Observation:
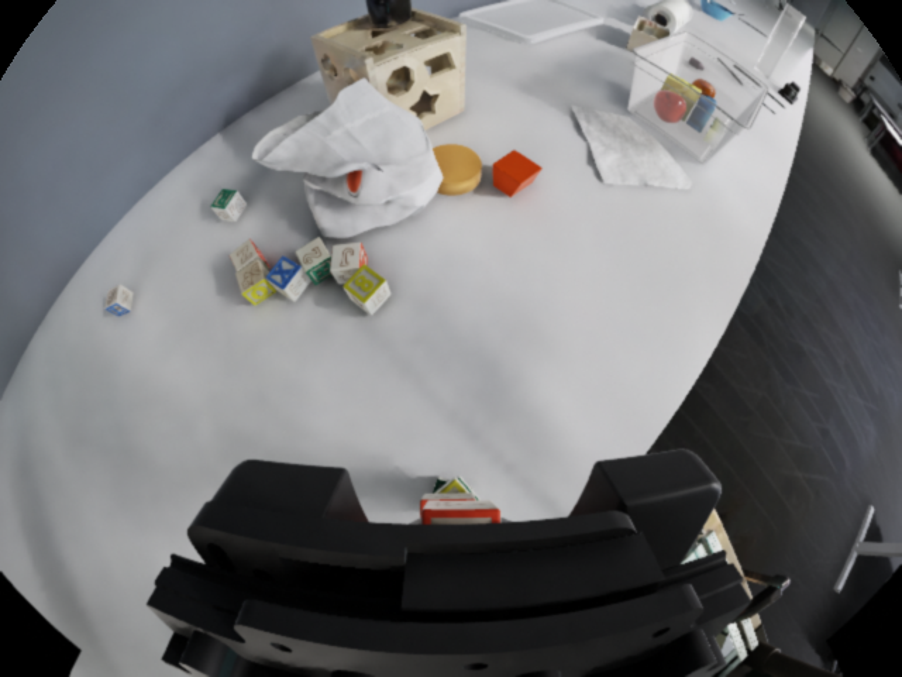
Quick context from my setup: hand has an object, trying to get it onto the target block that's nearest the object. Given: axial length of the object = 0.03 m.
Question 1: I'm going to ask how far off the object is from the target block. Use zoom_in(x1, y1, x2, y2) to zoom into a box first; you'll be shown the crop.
zoom_in(390, 440, 540, 590)
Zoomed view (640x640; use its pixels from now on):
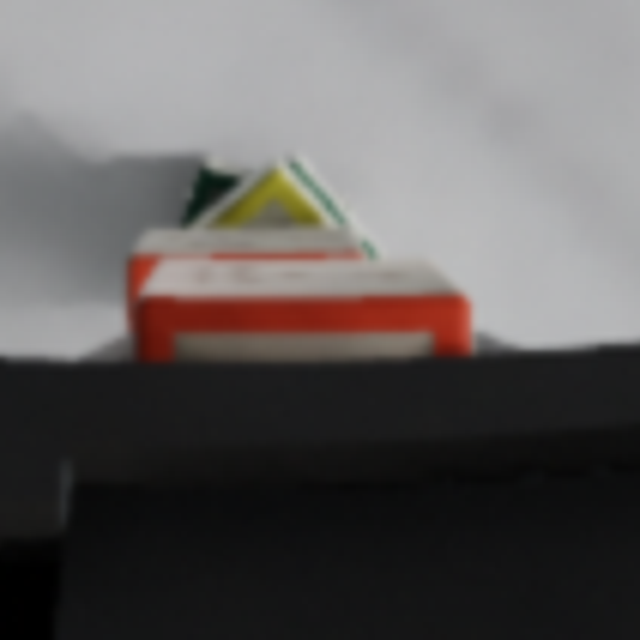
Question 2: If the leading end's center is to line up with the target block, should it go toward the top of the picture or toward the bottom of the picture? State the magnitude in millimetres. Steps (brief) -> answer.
Leading end at x=295, y=390, target block at x=250, y=368
Gap along the axis ≈ 26.3 mm
Pushed straight on, it lands at x=292, y=347
Its miss has a component of 21.5 px toward the top of the picture
Scale that way ≈ 7.6 px/mm
Offset = 21.5 / 7.6 = 2.8 mm
Answer: down, 2.8 mm
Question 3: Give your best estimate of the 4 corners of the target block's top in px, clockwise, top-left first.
x=125, y=251, x=372, y=249, x=374, y=479, x=129, y=480
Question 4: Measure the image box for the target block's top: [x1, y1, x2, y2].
[125, 249, 374, 480]
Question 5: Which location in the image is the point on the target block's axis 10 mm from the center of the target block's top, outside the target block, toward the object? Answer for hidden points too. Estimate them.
x=248, y=384
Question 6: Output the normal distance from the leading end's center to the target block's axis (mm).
6.0 mm
